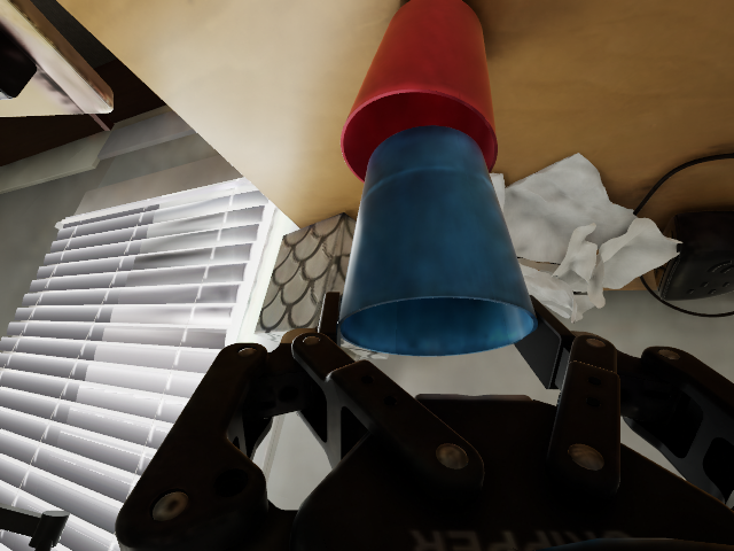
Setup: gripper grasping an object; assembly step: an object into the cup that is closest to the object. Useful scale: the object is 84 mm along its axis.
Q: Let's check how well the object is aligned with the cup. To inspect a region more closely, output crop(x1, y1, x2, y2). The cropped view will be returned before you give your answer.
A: crop(250, 60, 670, 480)
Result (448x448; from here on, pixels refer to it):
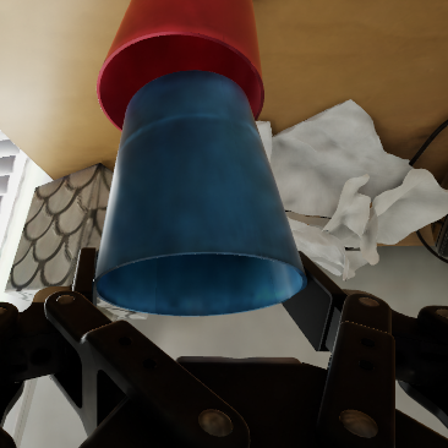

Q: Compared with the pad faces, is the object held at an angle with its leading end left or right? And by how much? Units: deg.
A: 1 degree right

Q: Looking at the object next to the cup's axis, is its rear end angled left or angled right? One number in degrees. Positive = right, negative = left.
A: +8

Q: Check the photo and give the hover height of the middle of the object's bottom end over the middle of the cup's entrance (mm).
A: 6.2

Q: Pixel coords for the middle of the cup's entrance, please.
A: [177, 102]

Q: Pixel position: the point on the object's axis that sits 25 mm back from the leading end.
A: [188, 162]

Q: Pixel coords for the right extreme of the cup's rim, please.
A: [258, 111]

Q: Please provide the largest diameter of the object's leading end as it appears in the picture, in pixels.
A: 125

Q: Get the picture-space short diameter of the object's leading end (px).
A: 85

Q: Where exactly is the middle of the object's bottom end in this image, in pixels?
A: [185, 117]

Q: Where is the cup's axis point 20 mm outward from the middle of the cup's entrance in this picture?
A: [172, 137]

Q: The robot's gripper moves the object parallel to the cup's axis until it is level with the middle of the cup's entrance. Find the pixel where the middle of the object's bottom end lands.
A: [187, 107]

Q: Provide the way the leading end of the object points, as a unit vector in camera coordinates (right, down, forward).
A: [0.02, -0.90, 0.44]

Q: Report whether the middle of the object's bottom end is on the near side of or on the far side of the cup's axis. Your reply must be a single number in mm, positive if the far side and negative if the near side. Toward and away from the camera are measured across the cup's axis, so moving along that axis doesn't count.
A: +2.4

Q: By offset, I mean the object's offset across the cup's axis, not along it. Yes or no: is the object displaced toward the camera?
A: No

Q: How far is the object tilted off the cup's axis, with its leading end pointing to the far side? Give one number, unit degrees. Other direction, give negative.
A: +2

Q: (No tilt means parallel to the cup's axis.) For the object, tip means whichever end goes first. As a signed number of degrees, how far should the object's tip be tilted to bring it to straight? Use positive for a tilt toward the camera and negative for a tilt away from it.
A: +2°

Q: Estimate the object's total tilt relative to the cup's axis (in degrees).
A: 9
